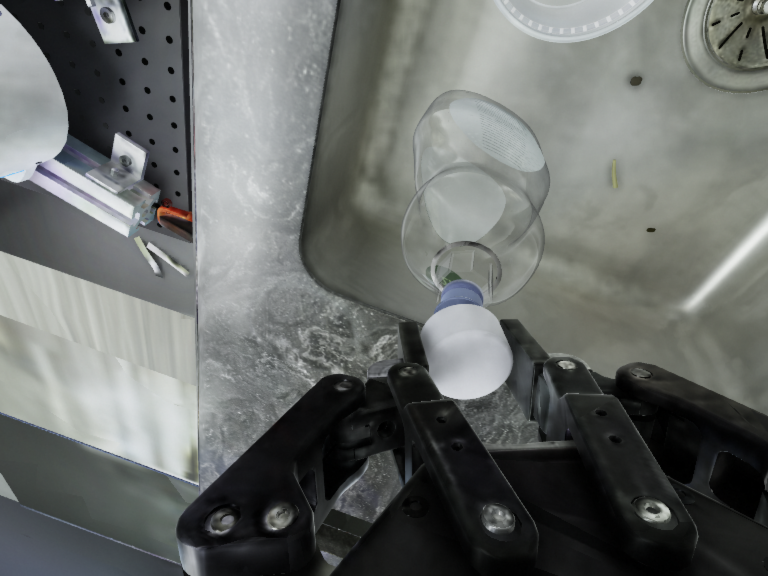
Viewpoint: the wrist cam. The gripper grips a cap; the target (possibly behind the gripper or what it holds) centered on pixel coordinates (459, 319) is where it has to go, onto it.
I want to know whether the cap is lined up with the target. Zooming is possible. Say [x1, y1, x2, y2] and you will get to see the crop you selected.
[400, 290, 530, 420]
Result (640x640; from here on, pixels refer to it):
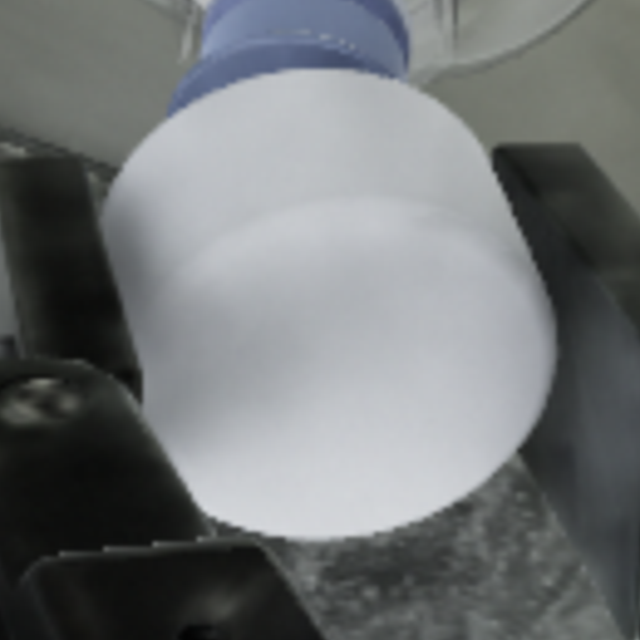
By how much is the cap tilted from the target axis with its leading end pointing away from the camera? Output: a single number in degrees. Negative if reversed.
7
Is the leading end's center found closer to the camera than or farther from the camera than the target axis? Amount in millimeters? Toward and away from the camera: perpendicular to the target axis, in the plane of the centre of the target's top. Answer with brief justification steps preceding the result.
Leading end at x=296, y=238, target at x=293, y=144
Gap along the axis ≈ 6.3 mm
Pushed straight on, it lands at x=303, y=186
Its miss has a component of 40.8 px farther from the camera
Scale that way ≈ 9.45 px/mm
Offset = 40.8 / 9.45 = 4.3 mm
=> 4.3 mm farther
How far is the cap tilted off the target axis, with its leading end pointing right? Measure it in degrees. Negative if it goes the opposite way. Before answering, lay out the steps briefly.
Leading end at x=296, y=238
10 mm back along its center line: x=322, y=318
If it were straight, that would be at x=286, y=328
The difference has a component of 35.0 px right
At about 13.62 px/mm, that's 35.0 / 13.62 = 2.6 mm
Its rear end leans asin(2.6 / 10) = 15° that way, so its leading end points left
=> -15
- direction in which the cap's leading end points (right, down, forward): [-0.04, -0.50, 0.87]
